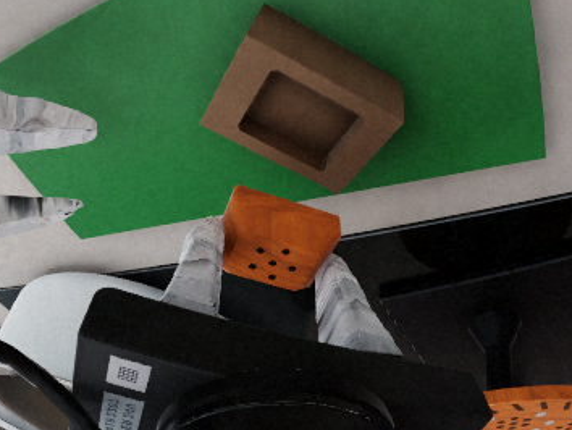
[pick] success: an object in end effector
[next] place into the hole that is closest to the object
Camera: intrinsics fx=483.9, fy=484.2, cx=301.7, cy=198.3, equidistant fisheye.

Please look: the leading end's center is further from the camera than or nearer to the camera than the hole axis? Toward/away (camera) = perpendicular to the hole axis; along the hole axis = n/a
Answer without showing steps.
further
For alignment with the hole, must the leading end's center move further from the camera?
no
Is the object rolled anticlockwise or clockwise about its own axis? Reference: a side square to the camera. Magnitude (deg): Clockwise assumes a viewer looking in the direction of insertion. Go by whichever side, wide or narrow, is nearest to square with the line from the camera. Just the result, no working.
clockwise, 17.1 deg
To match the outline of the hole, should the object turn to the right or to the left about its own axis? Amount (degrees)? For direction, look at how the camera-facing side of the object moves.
right, 7.3 deg
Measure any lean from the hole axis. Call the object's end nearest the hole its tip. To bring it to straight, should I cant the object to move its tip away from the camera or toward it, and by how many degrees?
Tip toward the camera, 7.7°
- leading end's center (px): (274, 229)
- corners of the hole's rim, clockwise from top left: (272, 67), (367, 120), (322, 173), (235, 128)
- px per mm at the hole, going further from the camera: 1.9
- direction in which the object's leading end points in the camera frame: [0.00, -0.63, 0.78]
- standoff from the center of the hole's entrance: 37 mm
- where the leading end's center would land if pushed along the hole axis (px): (289, 168)
